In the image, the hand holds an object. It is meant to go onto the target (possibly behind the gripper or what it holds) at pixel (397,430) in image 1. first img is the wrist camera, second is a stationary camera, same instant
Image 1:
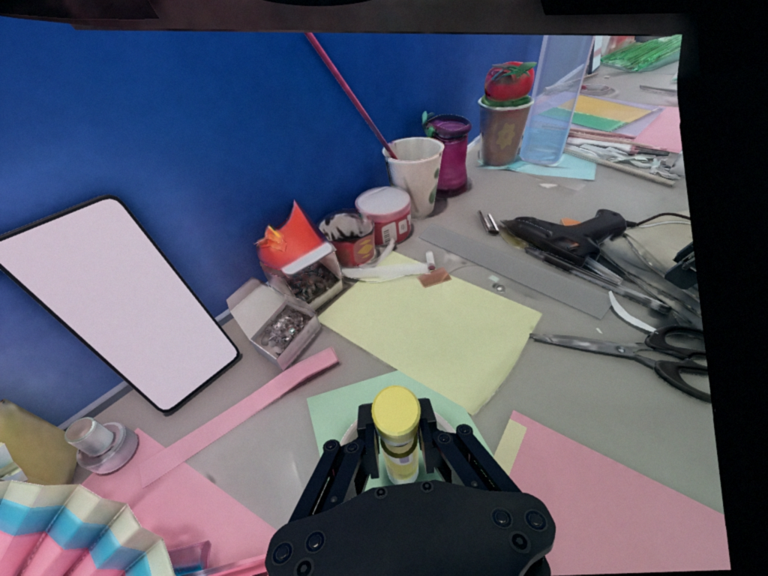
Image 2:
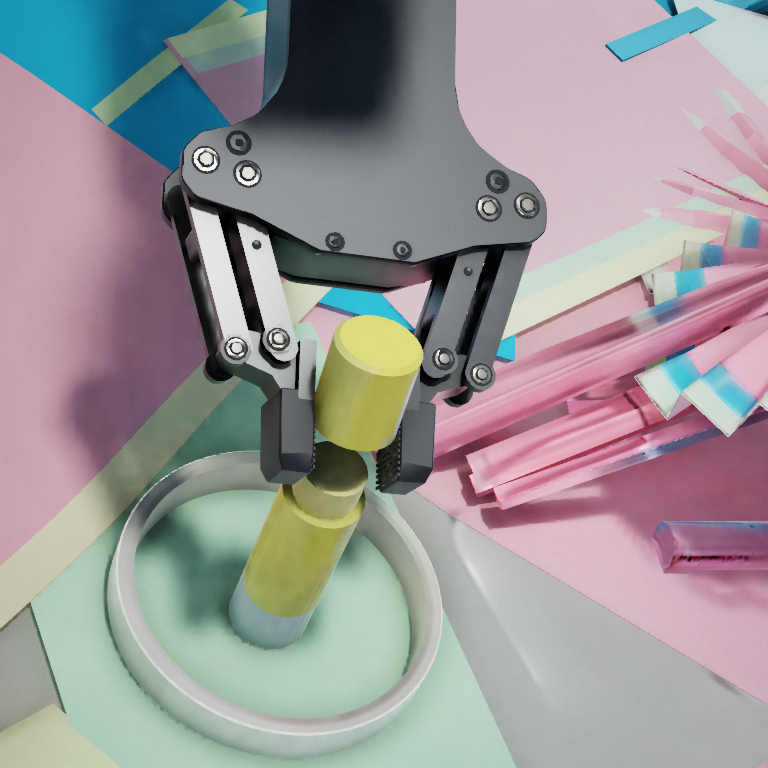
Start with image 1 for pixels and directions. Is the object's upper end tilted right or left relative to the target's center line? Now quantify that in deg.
1 deg right
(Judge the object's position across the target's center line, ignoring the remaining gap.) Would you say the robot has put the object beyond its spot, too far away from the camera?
No
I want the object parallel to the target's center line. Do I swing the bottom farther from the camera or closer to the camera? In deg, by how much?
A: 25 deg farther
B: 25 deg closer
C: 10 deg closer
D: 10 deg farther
C
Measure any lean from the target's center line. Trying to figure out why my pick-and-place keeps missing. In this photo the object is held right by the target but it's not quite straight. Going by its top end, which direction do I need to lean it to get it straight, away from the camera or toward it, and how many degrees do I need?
Away from the camera, 10°
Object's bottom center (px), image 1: (396, 422)
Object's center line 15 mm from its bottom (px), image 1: (396, 414)
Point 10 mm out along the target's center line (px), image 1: (396, 422)
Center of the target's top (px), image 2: (335, 468)
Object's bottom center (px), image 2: (353, 420)
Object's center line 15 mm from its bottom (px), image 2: (370, 371)
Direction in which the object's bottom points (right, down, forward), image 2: [-0.25, 0.75, 0.62]
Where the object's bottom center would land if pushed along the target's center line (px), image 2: (335, 460)
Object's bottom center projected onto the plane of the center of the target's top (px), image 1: (398, 435)
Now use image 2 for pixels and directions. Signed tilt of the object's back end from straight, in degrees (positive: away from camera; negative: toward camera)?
+8°
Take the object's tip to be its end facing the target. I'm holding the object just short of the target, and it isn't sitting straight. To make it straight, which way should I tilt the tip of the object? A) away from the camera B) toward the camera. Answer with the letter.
A
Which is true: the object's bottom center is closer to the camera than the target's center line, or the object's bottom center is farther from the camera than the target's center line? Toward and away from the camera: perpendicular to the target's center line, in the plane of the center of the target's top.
Farther
